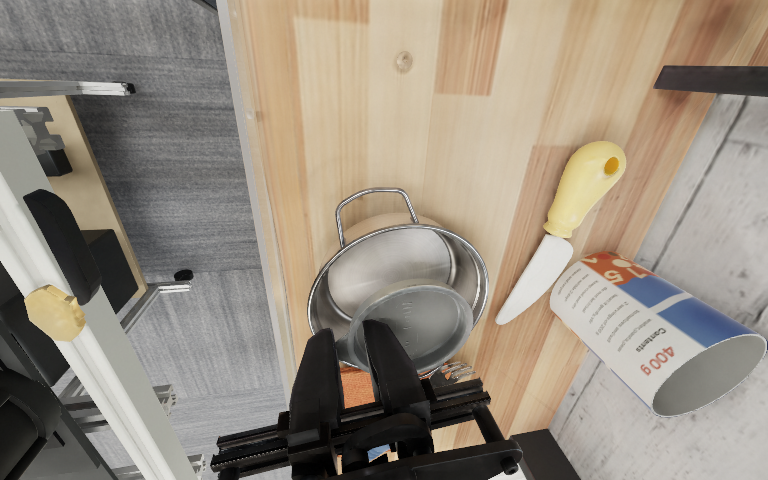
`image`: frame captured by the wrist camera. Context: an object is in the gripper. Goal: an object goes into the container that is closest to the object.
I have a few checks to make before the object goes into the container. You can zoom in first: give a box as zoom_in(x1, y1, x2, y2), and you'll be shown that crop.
zoom_in(190, 110, 530, 450)
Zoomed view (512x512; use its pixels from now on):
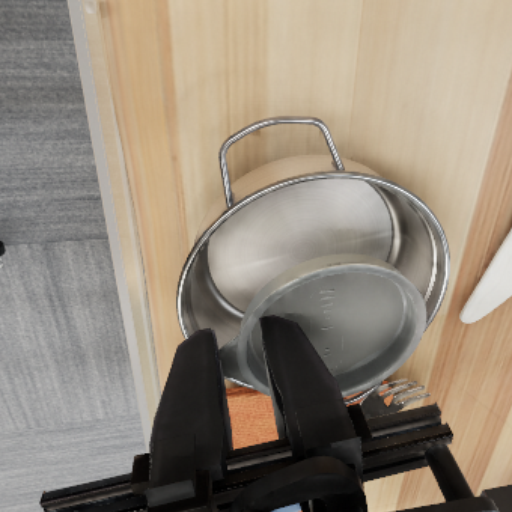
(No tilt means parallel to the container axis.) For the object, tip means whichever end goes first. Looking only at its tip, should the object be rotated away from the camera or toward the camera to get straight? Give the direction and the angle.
Away from the camera, 4°
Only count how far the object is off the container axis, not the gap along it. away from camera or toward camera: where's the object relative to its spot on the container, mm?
away from camera, 5.5 mm
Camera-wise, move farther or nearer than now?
Nearer
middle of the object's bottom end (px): [327, 322]
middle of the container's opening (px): [320, 299]
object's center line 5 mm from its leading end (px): [331, 334]
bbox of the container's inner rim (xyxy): [183, 179, 445, 390]
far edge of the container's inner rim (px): [349, 381]
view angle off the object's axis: 50°
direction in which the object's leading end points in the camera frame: [-0.20, -0.52, 0.83]
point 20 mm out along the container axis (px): [335, 342]
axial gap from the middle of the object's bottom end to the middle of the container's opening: 6.0 mm
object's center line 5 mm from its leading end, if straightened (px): [331, 333]
